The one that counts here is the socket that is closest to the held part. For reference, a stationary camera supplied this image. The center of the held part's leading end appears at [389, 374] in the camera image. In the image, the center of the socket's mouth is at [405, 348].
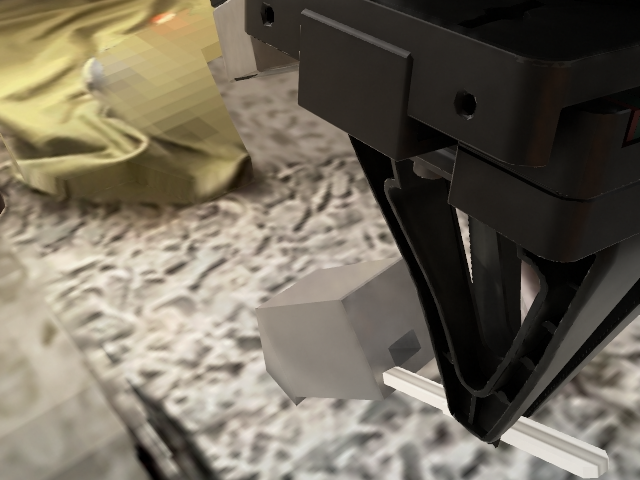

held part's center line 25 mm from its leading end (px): [456, 403]
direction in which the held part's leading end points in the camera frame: [-0.58, -0.15, 0.80]
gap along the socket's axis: 2 mm
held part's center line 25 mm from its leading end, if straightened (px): [459, 374]
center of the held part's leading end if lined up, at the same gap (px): [409, 348]
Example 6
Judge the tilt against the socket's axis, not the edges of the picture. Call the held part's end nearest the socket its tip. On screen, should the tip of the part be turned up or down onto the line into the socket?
down
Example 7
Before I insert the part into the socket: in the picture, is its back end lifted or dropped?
Dropped
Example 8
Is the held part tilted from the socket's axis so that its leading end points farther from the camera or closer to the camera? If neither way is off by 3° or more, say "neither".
neither
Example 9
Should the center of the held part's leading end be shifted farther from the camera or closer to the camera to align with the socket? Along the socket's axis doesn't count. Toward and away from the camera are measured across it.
farther
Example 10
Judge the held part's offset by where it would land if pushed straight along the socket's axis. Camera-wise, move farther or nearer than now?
Farther
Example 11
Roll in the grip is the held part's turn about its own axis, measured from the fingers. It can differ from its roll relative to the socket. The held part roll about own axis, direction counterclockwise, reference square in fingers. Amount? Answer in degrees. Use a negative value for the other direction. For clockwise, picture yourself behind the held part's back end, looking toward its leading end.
1
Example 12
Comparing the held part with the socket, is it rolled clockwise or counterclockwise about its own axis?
clockwise
